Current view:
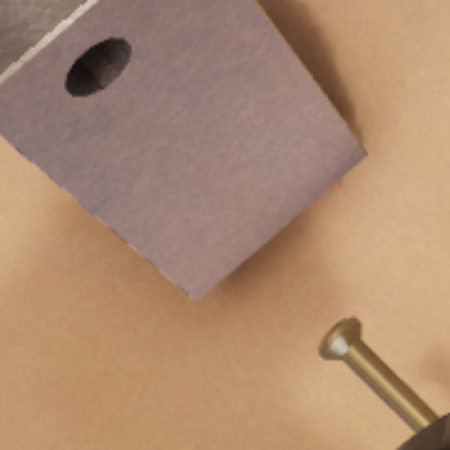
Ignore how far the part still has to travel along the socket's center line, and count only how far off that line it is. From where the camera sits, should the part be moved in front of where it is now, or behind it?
in front
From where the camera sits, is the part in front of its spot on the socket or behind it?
behind
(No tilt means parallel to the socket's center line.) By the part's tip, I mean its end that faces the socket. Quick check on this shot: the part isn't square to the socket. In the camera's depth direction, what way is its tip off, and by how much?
Toward the camera, 9°
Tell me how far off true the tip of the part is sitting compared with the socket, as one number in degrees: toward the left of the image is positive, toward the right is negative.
5°
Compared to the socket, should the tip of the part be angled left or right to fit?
Right.
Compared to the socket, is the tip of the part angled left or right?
Left.
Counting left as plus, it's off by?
-0.7 mm
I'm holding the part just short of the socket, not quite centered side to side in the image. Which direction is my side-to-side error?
Rightward.
